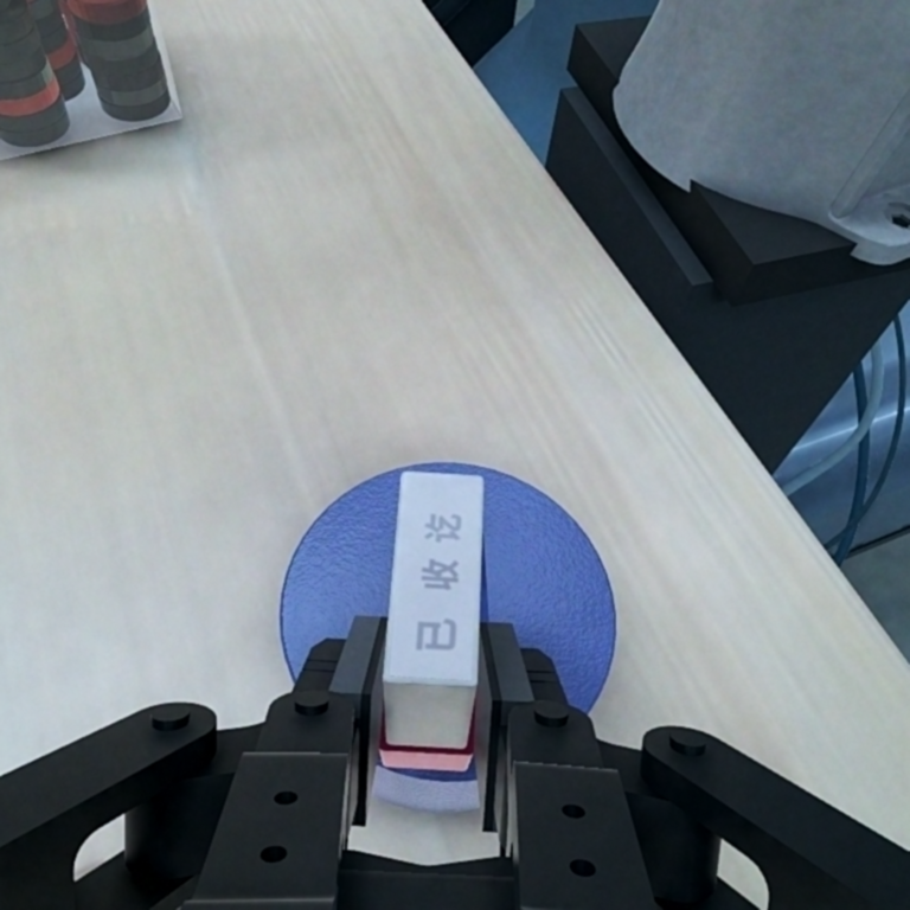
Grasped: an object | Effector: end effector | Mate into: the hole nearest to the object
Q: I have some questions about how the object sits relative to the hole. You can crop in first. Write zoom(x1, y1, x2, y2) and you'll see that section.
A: zoom(130, 360, 680, 910)
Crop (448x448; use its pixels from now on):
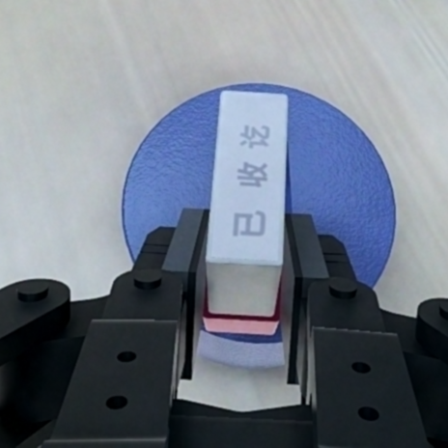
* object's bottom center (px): (244, 257)
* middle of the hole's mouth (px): (260, 197)
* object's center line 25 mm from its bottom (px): (246, 232)
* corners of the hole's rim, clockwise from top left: (229, 139), (287, 139), (295, 261), (230, 262)
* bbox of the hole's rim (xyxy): [229, 139, 295, 262]
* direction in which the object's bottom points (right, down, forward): [-0.04, 0.48, 0.87]
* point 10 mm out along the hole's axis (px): (263, 184)
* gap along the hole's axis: 10.4 mm
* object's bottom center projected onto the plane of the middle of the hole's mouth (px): (242, 269)
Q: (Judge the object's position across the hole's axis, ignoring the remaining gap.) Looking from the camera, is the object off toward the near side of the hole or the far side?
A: Near side
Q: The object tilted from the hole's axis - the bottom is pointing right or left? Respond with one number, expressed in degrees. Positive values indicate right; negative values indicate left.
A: 1.3
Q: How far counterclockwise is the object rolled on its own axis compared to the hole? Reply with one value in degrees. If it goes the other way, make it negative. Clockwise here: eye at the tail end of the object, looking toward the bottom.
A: -4.5
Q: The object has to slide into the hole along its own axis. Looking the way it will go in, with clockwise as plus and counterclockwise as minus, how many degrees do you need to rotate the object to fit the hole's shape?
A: -4.5°
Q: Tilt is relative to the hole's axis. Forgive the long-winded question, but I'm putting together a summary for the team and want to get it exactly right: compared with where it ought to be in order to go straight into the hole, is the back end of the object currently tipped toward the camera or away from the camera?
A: Toward
